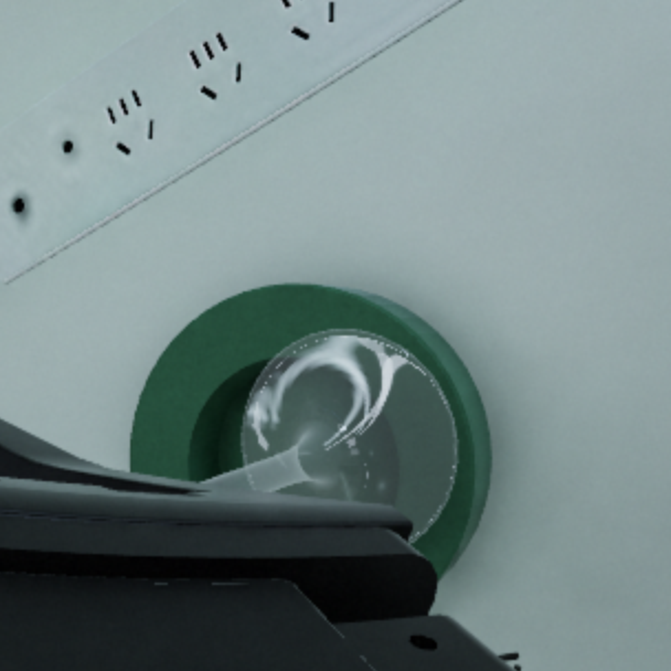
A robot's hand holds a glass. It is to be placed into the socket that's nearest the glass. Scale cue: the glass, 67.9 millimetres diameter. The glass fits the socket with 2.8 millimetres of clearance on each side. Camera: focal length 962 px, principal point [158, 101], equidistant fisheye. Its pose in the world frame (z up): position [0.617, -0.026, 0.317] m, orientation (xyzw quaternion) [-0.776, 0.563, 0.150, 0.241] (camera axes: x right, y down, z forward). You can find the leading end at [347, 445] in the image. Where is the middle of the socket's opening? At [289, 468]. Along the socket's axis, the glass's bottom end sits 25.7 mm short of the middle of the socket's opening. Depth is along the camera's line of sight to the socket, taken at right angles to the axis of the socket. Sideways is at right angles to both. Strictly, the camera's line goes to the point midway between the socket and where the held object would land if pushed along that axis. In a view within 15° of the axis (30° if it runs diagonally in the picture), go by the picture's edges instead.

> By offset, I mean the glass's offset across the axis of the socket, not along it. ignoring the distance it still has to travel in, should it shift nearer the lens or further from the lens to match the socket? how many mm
further from the lens, 31 mm
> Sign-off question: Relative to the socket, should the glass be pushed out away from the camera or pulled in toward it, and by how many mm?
Out away from the camera, 31 mm
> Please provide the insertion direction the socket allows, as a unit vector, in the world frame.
[0.00, 0.00, -1.00]
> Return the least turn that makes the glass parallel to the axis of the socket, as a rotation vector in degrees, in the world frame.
[5, 6, 0]
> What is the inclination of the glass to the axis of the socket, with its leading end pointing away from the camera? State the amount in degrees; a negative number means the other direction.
-8
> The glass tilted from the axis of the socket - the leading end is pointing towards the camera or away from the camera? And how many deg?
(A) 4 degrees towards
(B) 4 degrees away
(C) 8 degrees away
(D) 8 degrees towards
D
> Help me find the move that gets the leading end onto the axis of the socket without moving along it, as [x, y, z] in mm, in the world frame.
[-21.2, 22.4, 0.0]
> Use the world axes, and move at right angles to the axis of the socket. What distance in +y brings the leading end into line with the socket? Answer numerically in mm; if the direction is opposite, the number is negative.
22
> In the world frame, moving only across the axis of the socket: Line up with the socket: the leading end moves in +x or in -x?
-x
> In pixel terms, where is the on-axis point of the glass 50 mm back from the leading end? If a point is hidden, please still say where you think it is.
[254, 480]
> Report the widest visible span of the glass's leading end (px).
231 px
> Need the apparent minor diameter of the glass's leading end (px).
209 px
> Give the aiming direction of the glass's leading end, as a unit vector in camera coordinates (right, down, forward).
[0.61, 0.13, 0.78]
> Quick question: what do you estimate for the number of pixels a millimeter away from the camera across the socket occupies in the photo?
2.9
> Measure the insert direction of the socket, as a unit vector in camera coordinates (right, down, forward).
[0.50, 0.20, 0.84]
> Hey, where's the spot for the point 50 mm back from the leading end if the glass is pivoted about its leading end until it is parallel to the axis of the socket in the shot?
[277, 470]
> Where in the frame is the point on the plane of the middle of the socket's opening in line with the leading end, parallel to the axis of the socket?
[374, 435]
